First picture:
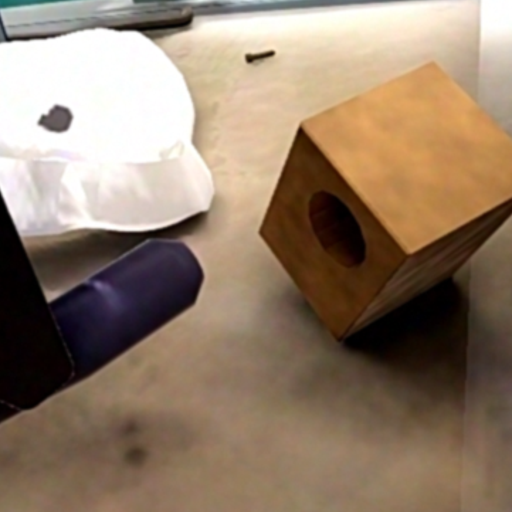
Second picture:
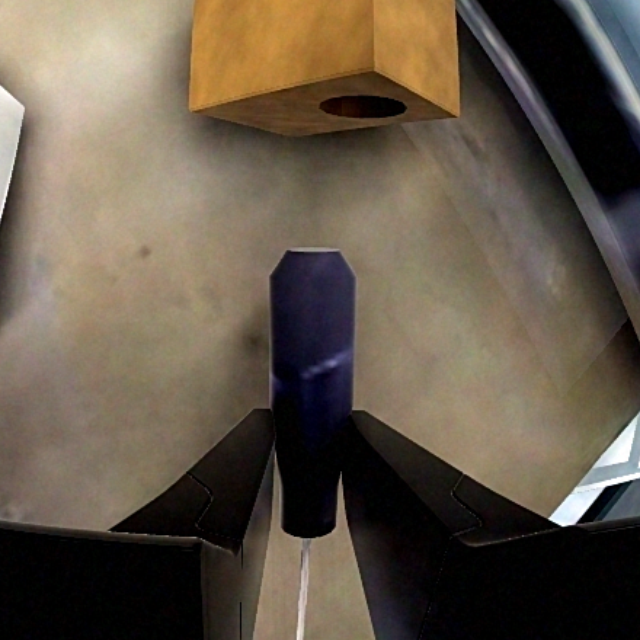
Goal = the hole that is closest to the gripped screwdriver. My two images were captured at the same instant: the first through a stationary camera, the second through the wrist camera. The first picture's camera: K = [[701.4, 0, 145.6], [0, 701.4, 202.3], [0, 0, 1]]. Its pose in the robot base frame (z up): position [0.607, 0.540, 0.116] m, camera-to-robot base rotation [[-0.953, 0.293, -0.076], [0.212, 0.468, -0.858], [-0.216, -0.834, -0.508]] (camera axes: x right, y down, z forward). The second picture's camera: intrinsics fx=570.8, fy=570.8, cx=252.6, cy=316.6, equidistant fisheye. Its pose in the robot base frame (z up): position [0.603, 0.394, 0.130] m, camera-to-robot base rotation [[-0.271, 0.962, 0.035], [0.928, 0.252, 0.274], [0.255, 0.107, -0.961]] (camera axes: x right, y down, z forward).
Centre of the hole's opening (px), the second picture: [362, 107]
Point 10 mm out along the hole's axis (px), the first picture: [294, 251]

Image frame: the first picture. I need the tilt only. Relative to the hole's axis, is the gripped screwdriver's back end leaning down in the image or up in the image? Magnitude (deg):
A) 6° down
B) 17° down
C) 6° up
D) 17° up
A
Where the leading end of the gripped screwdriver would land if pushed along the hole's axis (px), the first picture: [302, 204]

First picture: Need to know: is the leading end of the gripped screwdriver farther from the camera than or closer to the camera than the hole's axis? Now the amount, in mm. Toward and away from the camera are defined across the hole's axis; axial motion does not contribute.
7 mm farther

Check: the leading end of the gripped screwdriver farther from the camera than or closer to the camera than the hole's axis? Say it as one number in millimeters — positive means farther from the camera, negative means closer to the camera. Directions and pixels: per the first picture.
7
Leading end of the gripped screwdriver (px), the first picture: [189, 260]
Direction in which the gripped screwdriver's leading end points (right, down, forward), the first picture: [0.82, -0.50, 0.29]
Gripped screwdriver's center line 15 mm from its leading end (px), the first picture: [127, 302]
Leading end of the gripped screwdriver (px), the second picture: [313, 249]
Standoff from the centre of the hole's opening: 28 mm
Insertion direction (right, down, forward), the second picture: [0.03, -0.99, -0.10]
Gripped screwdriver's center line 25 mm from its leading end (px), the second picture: [311, 382]
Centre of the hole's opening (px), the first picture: [335, 229]
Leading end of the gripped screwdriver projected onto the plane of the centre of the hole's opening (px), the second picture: [316, 98]

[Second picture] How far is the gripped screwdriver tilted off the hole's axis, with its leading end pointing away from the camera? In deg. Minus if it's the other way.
-6
